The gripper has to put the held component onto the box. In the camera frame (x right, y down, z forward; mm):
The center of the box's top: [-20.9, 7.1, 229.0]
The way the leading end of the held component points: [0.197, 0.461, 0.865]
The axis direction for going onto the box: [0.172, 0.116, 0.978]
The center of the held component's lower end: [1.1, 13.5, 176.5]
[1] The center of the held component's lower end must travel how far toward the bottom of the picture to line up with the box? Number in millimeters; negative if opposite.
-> -12.5
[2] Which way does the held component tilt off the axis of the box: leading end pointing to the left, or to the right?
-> right
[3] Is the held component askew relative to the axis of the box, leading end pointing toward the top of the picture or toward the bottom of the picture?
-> down
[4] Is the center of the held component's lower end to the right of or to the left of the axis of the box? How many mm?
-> right, 30.4 mm
